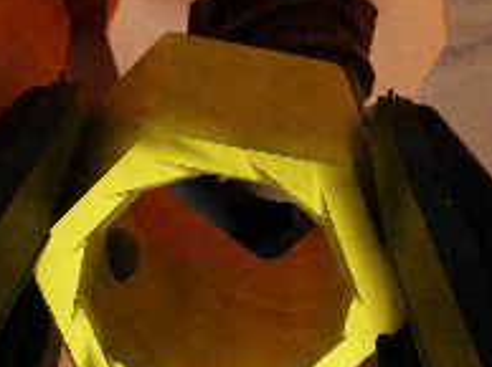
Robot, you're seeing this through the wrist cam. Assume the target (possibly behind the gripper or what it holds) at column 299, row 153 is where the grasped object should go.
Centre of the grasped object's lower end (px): (225, 172)
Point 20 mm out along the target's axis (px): (327, 326)
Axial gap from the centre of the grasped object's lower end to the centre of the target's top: 4.7 mm
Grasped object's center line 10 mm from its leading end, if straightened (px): (231, 258)
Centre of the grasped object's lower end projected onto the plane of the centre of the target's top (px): (223, 137)

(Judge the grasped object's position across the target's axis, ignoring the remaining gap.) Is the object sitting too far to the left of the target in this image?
Yes

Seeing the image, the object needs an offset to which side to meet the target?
The right

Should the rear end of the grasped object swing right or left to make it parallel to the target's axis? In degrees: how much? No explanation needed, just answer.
5° right

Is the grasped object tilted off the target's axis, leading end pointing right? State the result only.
Yes

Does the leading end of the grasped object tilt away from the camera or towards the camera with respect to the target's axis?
Away

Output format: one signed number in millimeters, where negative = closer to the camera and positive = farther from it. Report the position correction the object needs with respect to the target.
3.8

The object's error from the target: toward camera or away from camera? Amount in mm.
Toward camera, 3.8 mm.
